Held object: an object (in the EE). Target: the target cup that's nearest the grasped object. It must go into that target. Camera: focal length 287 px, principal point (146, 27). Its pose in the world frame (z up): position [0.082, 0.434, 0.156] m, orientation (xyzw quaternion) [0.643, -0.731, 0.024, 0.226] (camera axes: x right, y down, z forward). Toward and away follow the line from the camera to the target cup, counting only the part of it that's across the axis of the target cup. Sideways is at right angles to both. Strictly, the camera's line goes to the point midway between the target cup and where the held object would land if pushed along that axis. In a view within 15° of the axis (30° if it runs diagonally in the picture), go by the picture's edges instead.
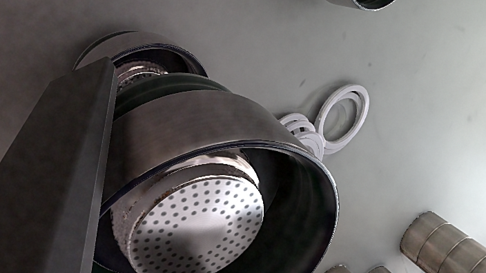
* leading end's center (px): (165, 148)
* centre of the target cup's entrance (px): (147, 116)
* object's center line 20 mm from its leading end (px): (185, 199)
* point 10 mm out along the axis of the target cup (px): (156, 129)
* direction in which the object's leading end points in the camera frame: [-0.22, -0.32, 0.92]
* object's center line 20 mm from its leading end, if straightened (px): (194, 193)
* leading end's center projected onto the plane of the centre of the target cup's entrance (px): (138, 107)
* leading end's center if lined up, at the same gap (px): (176, 158)

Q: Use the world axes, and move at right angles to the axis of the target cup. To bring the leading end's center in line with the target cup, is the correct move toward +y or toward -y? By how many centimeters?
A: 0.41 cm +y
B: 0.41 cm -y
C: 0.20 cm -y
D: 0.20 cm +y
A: B

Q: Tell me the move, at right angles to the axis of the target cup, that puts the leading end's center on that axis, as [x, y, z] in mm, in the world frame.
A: [-5.6, -4.1, 0.0]

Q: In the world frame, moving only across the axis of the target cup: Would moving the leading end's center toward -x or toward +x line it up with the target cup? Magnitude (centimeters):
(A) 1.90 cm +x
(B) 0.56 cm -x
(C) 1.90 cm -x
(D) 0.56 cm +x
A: B

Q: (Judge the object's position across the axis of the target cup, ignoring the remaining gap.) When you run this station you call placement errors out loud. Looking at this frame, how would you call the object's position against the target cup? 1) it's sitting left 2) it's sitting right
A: 1

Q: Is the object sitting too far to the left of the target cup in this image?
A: Yes

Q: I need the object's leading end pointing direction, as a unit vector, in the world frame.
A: [0.05, -0.15, -0.99]

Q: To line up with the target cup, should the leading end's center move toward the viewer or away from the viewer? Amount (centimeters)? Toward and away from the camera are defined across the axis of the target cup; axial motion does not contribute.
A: away, 0.68 cm

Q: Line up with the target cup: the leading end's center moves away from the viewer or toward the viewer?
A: away

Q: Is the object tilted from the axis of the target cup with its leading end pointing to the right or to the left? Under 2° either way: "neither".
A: right
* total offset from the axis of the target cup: 0.70 cm
